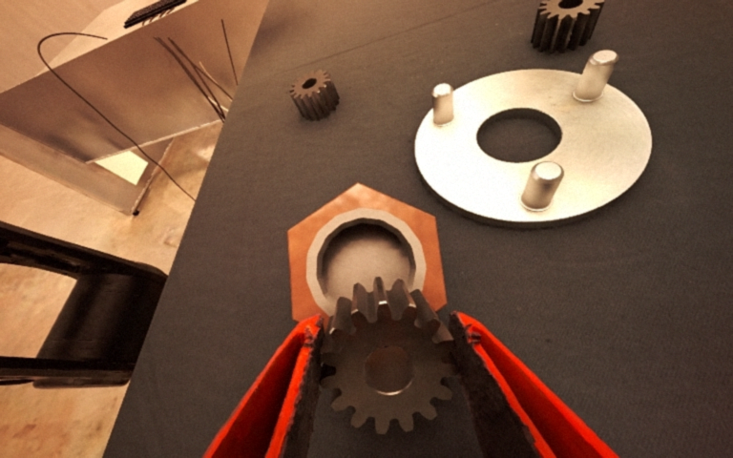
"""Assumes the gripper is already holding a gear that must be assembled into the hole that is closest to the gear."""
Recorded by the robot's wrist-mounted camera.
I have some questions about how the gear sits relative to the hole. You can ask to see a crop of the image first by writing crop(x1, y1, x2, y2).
crop(200, 98, 560, 458)
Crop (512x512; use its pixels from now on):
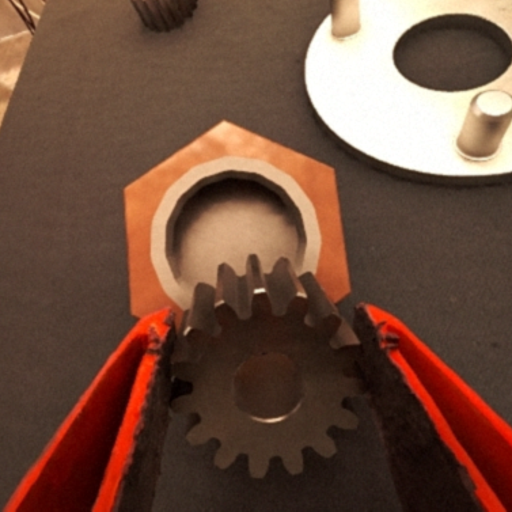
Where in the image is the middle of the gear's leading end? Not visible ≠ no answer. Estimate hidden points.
(259, 328)
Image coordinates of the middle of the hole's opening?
(235, 240)
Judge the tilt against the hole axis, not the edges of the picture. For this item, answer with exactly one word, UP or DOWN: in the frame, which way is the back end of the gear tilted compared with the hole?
DOWN
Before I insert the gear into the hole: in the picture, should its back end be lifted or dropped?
Lifted
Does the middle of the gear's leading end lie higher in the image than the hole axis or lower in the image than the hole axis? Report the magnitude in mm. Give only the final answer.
24.1 mm lower
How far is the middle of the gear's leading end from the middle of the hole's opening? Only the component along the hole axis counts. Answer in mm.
Unclear when looking along the axis: probably 2 to 15 mm. A look from the side would settle it.
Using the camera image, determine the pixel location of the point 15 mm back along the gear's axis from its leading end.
(264, 359)
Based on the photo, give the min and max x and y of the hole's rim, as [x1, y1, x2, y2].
[165, 170, 306, 313]
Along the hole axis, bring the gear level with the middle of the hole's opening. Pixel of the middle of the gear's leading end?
(257, 322)
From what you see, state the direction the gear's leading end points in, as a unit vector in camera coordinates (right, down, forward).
[-0.02, -0.11, 0.99]
